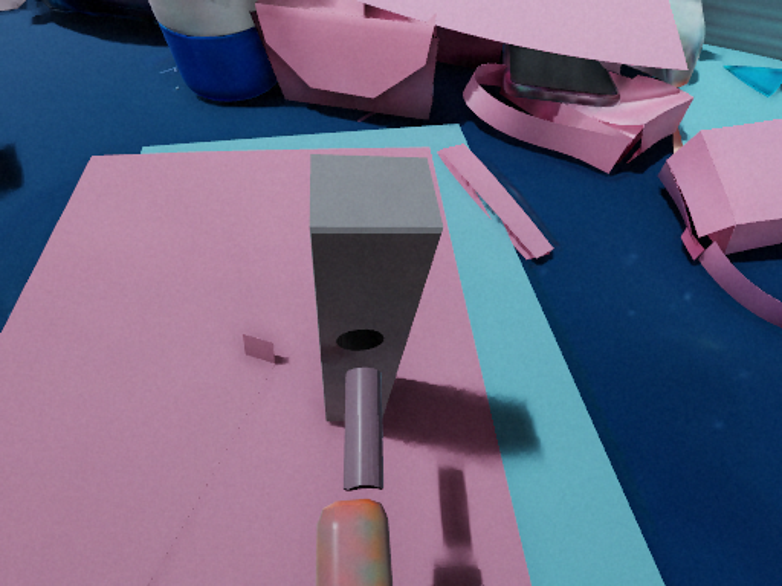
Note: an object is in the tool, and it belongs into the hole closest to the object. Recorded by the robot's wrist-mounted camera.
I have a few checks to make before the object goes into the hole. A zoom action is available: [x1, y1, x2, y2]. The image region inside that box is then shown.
[200, 250, 460, 510]
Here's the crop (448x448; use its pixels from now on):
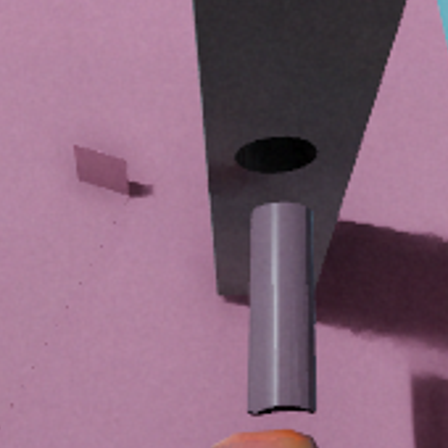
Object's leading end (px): [281, 212]
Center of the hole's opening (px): [276, 155]

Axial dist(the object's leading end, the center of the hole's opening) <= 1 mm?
No
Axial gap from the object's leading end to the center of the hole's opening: 8 mm
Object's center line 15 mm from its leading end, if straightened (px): [288, 319]
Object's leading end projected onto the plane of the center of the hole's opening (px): [278, 163]
